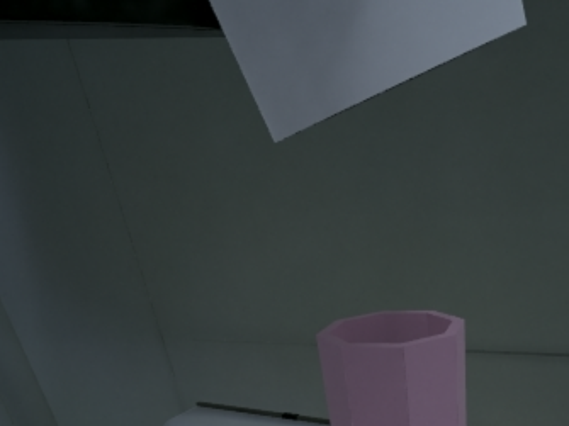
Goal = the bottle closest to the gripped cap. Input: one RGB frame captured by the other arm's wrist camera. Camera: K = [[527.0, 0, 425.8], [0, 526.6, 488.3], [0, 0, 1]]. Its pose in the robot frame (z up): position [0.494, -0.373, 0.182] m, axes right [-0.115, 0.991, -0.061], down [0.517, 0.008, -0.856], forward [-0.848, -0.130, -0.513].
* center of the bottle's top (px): (390, 326)
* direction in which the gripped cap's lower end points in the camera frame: [0.35, 0.74, 0.58]
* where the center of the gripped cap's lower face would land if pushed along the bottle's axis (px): (413, 343)
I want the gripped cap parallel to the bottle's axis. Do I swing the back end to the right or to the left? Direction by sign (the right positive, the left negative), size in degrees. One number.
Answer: 17.3
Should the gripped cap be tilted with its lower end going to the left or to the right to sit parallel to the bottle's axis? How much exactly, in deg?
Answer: left, 17.3°
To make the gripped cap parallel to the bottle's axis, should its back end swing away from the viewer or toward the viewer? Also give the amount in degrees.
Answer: away, 5.9°
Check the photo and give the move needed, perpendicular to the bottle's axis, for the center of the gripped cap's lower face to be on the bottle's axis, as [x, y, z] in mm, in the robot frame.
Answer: [-7.8, -4.0, 0.0]
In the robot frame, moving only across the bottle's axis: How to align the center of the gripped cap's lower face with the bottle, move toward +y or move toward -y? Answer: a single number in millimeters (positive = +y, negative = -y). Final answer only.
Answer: -4.0
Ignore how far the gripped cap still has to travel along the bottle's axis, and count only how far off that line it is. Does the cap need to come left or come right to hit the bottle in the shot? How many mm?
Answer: Left, 2.6 mm
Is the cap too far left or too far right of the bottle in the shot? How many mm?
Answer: Right, 2.6 mm
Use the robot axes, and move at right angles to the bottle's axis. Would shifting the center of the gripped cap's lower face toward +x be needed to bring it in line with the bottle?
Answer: no
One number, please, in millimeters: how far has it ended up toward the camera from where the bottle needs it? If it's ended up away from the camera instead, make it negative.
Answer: +8.4 mm
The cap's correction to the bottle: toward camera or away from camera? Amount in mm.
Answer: Away from camera, 8.4 mm.
